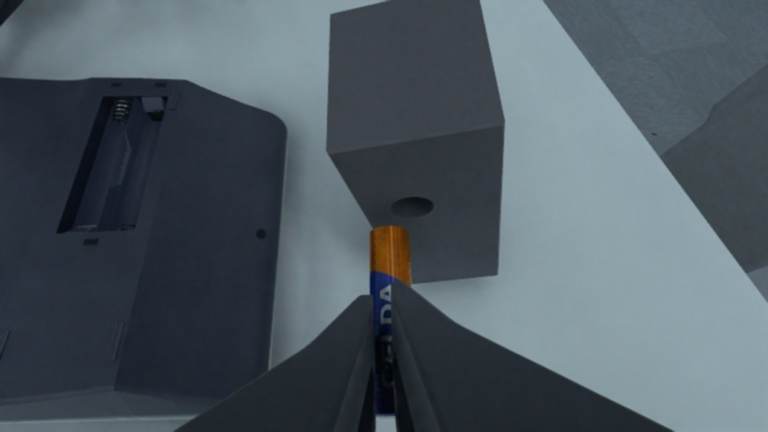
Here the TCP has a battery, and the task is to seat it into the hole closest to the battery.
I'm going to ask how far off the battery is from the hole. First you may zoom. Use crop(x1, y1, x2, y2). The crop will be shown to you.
crop(320, 170, 460, 310)
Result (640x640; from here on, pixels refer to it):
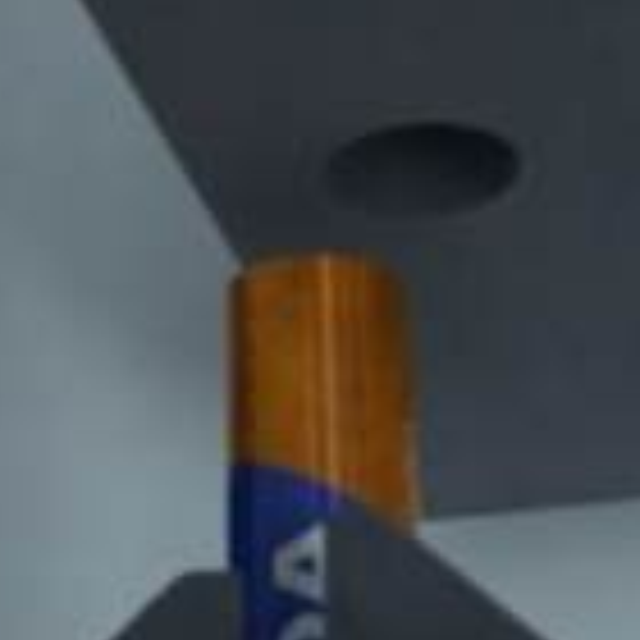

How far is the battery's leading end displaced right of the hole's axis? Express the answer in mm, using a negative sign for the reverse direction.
-6.4

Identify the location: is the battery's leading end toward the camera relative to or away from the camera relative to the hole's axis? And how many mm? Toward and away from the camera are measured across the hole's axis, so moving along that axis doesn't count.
away, 1.6 mm
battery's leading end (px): x=314, y=271
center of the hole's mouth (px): x=420, y=172
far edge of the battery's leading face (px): x=319, y=307
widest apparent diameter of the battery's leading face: 180 px
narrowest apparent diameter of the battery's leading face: 76 px
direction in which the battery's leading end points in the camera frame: [-0.02, -0.89, 0.45]
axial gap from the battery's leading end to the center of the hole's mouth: 5.1 mm
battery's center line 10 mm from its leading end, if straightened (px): x=322, y=437
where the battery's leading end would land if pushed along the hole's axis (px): x=310, y=191
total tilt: 1 degree
